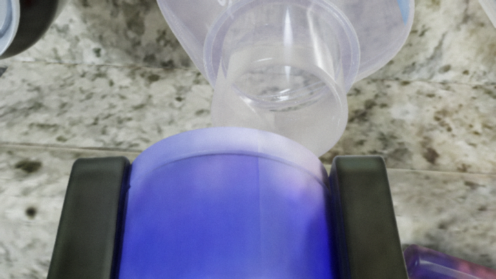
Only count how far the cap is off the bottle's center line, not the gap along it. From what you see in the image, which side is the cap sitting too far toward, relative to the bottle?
The left

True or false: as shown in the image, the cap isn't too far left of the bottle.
False

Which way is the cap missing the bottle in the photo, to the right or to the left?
It's missing it to the left.

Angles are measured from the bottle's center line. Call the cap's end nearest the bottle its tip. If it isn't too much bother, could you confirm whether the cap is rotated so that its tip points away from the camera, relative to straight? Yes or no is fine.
No

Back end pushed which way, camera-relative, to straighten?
Toward the camera.

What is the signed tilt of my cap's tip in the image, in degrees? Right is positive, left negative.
-5.3°

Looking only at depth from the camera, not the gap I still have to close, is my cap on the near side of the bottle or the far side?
It's on the near side.
